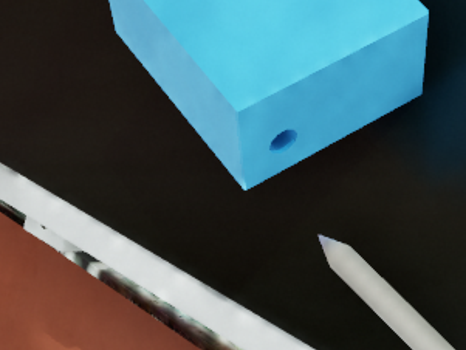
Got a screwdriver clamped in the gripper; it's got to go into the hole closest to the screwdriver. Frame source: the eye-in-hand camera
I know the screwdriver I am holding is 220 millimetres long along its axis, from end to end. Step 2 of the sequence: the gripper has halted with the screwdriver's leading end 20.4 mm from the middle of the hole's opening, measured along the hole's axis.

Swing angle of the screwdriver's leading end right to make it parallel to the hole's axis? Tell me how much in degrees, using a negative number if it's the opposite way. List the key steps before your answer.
Leading end at (317, 233)
20 mm back along its center line: (397, 313)
If it were straight, that would be at (388, 320)
The difference has a component of 10.8 px right
At about 6.31 px/mm, that's 10.8 / 6.31 = 1.7 mm
Its rear end leans asin(1.7 / 20) = 5° that way, so its leading end points left
Answer: 5
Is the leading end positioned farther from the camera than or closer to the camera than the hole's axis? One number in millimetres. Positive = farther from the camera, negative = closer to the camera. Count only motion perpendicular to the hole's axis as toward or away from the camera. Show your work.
Leading end at (317, 233), hole at (283, 141)
Gap along the axis ≈ 20.4 mm
Pushed straight in, it lands at (249, 152)
Its miss has a component of 12.9 px closer to the camera
Scale that way ≈ 3.04 px/mm
Offset = 12.9 / 3.04 = 4.2 mm
Answer: -4.2
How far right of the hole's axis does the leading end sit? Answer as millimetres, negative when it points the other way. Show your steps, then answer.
Leading end at (317, 233), hole at (283, 141)
Gap along the axis ≈ 20.4 mm
Pushed straight in, it lands at (249, 152)
Its miss has a component of 32.5 px left
Scale that way ≈ 5.77 px/mm
Offset = 32.5 / 5.77 = 5.6 mm
Answer: -5.6
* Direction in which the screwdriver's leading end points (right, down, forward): [-0.69, -0.63, 0.37]
